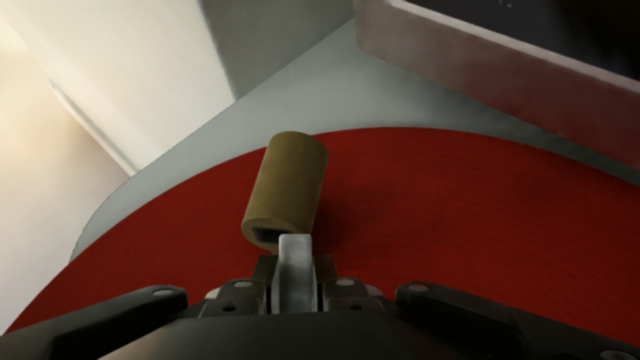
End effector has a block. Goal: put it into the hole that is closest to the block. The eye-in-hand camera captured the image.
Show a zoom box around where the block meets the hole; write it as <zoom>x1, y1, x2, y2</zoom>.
<zoom>220, 180, 380, 340</zoom>
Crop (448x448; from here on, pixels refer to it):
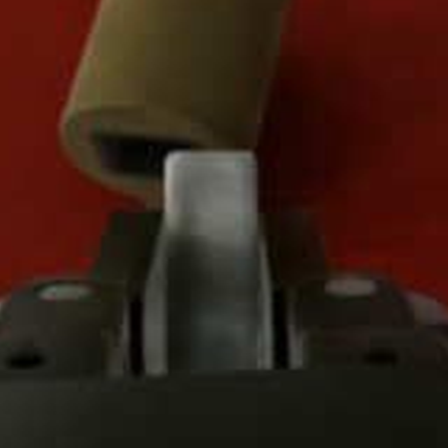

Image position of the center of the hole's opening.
[152, 158]

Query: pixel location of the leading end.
[210, 159]

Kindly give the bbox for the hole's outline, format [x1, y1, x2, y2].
[99, 134, 205, 180]

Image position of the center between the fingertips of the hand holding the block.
[211, 293]

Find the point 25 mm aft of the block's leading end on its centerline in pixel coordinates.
[211, 346]

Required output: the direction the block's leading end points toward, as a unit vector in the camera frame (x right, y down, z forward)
[-0.03, -0.87, 0.49]

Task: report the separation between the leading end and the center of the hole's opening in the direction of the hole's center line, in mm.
3 mm

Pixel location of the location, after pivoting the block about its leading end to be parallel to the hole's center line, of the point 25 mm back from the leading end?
[166, 334]

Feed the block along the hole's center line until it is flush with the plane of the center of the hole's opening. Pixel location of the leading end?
[216, 138]

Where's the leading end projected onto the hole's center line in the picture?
[147, 178]

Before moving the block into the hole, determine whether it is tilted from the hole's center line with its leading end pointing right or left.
Left

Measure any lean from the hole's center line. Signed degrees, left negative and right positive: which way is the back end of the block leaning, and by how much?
+13.4°

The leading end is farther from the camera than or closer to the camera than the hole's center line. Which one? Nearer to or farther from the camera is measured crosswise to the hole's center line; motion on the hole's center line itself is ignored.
Closer

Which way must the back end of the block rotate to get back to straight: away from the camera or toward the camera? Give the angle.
Toward the camera, 4.7°

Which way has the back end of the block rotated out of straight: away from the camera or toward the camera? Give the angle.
Away from the camera, 4.7°

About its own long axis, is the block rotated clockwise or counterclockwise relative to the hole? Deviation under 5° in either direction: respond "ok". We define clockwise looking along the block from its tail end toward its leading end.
Clockwise

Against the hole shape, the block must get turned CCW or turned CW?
CCW
